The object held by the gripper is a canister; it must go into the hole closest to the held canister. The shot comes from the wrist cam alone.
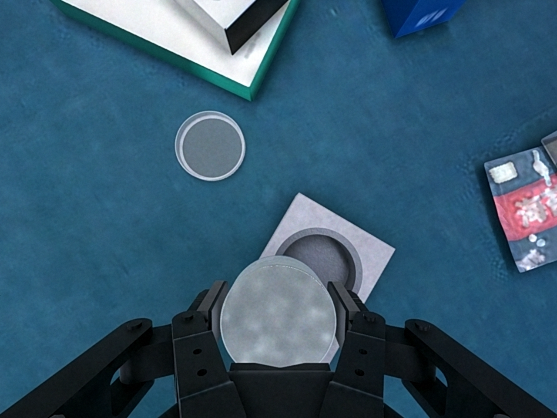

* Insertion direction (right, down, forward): [0.00, 0.02, 1.00]
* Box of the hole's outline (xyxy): [277, 234, 355, 312]

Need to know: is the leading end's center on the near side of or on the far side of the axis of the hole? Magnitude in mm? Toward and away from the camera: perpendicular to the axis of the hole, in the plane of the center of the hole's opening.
1 mm to the far side
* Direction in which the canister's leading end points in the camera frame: [-0.02, 0.02, 1.00]
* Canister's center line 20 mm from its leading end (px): (278, 314)
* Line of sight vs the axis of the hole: 15.8°

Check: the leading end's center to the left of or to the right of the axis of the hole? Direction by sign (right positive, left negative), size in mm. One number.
-30

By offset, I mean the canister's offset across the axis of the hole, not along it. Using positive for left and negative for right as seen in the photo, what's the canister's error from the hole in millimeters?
+30 mm
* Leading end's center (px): (277, 300)

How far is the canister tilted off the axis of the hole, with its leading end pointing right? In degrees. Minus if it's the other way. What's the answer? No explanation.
-0.9
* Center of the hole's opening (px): (316, 273)
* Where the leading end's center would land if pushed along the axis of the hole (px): (277, 285)
